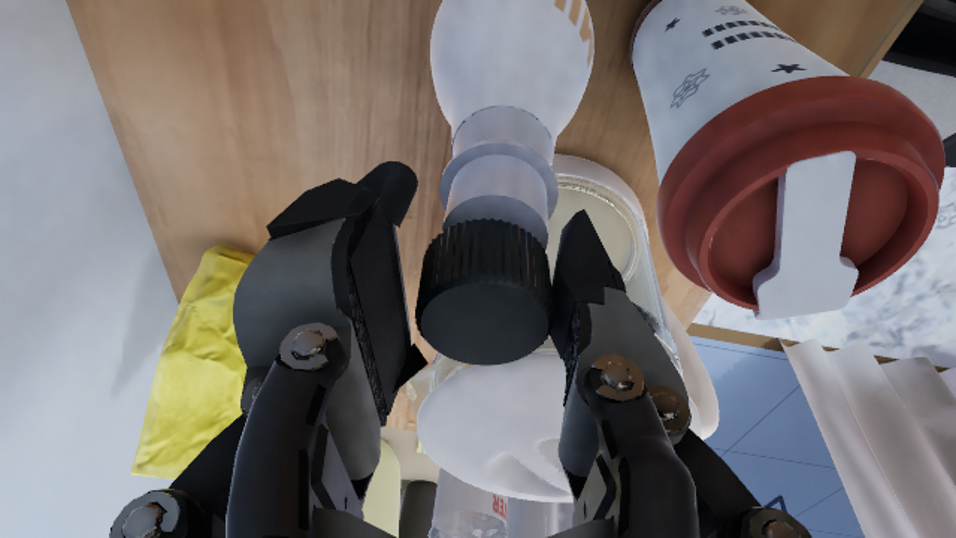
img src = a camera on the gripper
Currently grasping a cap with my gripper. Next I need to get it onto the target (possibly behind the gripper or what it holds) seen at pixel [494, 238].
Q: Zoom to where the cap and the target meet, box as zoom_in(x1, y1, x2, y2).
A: zoom_in(390, 180, 590, 380)
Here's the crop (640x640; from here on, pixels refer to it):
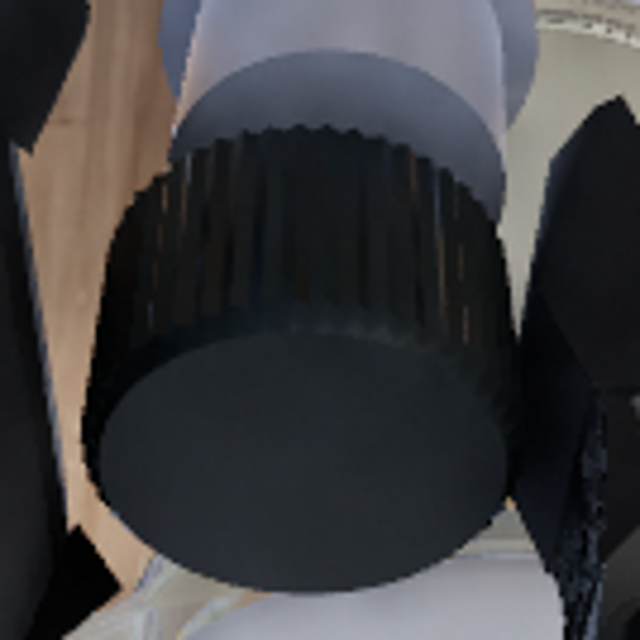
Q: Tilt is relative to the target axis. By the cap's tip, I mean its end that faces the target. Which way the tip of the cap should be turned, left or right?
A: It should be turned to the right.
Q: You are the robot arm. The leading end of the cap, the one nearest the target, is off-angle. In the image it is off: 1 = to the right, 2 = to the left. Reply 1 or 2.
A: 2
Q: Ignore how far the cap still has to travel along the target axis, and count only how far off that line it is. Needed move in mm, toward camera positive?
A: 7.2 mm
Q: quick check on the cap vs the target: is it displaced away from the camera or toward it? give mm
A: away from the camera, 7.2 mm
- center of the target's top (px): (334, 190)
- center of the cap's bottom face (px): (306, 281)
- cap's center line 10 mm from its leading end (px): (304, 375)
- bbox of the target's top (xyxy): [165, 50, 504, 312]
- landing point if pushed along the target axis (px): (309, 257)
